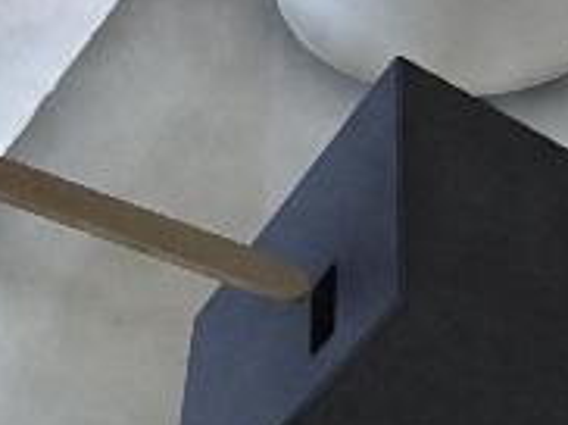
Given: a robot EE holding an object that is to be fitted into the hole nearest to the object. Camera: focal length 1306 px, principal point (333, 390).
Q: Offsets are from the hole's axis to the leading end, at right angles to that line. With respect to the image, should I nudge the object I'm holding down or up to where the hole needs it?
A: down
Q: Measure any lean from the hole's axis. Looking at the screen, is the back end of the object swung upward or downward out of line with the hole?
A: downward
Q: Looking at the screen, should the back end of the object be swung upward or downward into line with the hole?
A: upward
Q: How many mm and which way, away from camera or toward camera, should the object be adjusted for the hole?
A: 3.0 mm toward the camera.
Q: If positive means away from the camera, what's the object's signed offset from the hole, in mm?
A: +3.0 mm
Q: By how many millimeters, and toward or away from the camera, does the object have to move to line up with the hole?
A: 3.0 mm toward the camera.
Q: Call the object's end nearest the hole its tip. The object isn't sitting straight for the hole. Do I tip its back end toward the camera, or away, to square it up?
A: Toward
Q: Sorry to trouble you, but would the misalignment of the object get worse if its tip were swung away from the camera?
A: No
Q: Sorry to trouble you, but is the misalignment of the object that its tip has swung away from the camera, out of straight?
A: No
